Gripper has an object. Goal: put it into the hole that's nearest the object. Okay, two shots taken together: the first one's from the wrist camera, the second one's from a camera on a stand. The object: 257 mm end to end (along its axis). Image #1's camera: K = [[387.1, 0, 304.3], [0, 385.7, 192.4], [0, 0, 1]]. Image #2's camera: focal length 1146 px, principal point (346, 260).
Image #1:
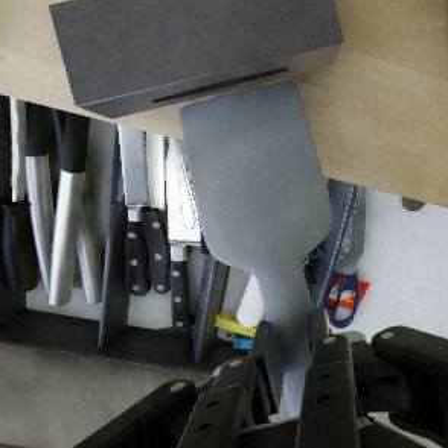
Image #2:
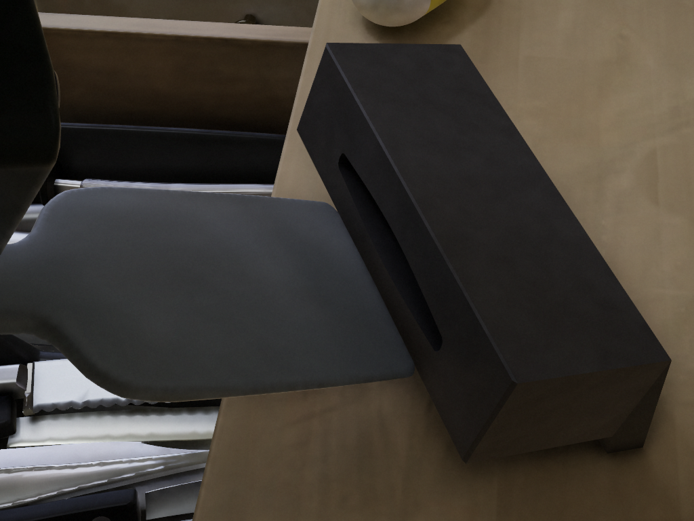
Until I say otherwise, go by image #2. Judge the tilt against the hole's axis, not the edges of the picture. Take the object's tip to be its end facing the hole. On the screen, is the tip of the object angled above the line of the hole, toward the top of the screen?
No

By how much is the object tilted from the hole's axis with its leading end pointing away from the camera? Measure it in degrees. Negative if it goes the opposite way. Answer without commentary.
+5

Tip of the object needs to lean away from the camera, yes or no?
No

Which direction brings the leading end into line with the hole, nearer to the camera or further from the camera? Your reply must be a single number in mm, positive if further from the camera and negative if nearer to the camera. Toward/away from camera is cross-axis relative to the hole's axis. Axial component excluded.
-2.7

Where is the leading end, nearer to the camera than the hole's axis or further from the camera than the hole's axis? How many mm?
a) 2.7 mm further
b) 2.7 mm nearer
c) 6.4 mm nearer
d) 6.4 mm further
a

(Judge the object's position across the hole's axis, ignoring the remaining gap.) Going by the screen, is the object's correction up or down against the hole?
The correction is up on the screen.

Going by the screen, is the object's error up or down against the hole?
The error is down on the screen.
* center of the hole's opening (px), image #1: (221, 85)
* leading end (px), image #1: (236, 92)
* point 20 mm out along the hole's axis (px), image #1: (232, 130)
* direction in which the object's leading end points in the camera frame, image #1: [-0.25, -0.97, 0.07]
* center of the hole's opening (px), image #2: (387, 245)
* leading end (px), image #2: (374, 283)
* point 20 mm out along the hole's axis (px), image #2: (308, 252)
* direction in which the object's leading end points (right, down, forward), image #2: [0.85, -0.01, 0.53]
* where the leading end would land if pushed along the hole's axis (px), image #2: (384, 282)
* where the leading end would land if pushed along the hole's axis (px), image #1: (234, 86)
